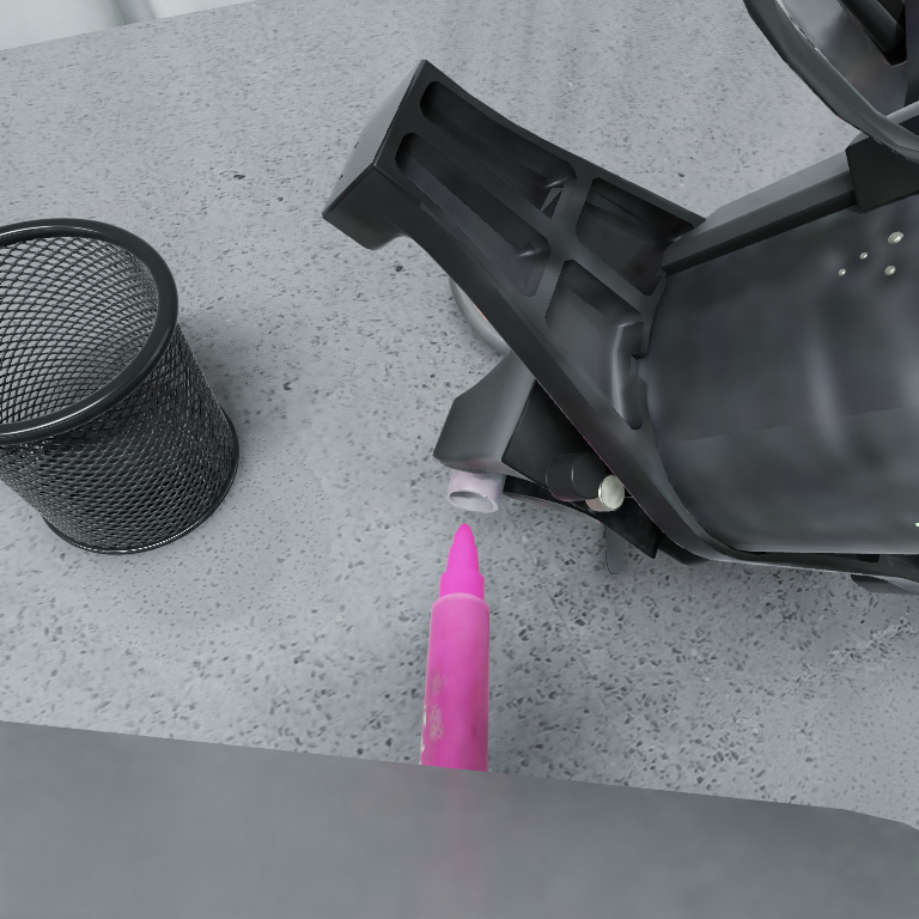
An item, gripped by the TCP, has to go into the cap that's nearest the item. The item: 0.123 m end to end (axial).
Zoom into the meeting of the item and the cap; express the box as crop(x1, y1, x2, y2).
crop(380, 460, 540, 620)
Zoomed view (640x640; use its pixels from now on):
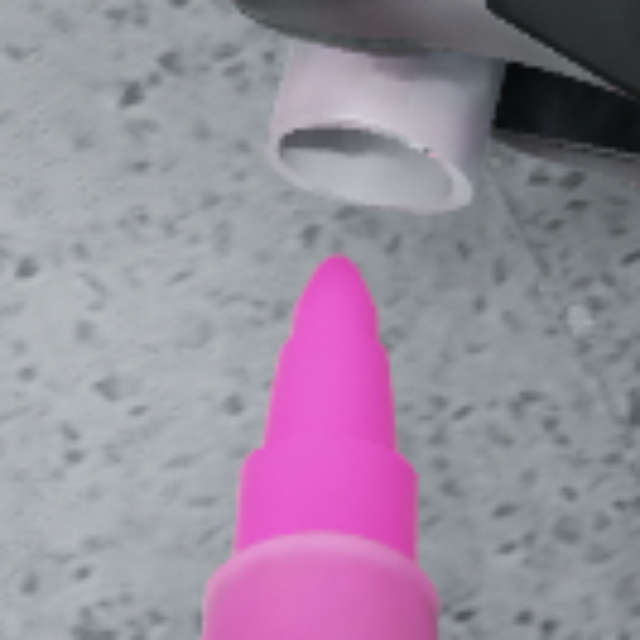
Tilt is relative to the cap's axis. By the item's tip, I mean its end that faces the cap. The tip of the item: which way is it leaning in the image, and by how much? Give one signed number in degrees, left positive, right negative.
10°
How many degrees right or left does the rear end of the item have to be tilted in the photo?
10° left.
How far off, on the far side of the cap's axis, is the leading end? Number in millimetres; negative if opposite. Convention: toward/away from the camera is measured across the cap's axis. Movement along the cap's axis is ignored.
2.4
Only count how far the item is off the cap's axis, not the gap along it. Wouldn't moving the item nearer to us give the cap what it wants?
Yes
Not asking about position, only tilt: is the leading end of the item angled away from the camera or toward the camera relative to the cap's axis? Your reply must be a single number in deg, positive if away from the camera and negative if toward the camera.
13
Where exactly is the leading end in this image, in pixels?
[338, 258]
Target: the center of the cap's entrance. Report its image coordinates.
[365, 167]
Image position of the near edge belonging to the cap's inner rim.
[374, 132]
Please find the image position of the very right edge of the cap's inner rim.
[454, 190]
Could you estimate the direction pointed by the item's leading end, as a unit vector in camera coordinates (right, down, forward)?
[0.04, -0.78, 0.62]
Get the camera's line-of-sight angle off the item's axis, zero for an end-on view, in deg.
57
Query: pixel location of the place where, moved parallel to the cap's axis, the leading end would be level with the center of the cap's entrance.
[358, 179]
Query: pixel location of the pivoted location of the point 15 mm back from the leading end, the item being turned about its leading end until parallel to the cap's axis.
[285, 461]
